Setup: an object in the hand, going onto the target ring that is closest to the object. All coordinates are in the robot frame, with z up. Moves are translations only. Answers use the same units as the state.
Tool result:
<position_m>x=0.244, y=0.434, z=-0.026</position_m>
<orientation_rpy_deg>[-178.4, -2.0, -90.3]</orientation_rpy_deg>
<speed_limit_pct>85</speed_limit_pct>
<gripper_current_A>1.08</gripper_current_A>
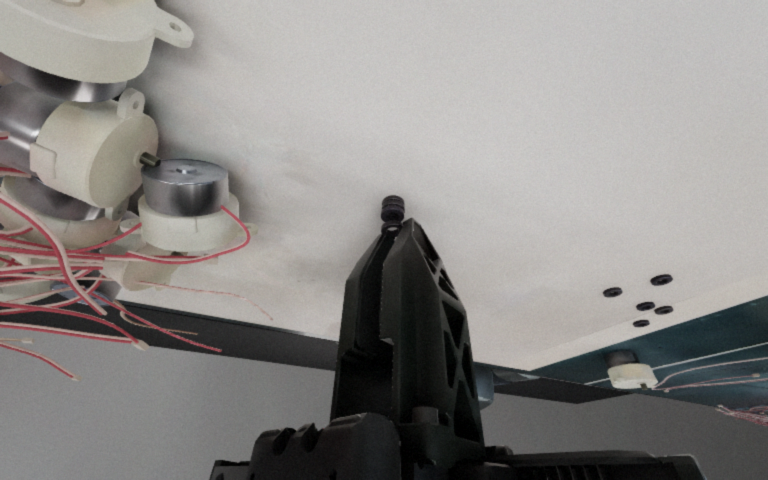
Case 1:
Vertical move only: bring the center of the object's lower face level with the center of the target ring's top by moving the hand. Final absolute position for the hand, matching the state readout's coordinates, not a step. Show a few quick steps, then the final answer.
Now at x=0.244, y=0.434, z=-0.026
Move by x=0.000, y=0.000, z=-0.001
x: 0.244 + 0.000 = 0.244
y: 0.434 + 0.000 = 0.434
z: -0.026 - 0.001 = -0.027
Answer: x=0.244, y=0.434, z=-0.027

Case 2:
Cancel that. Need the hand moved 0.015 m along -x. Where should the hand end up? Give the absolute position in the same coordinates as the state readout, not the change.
x=0.229, y=0.434, z=-0.026
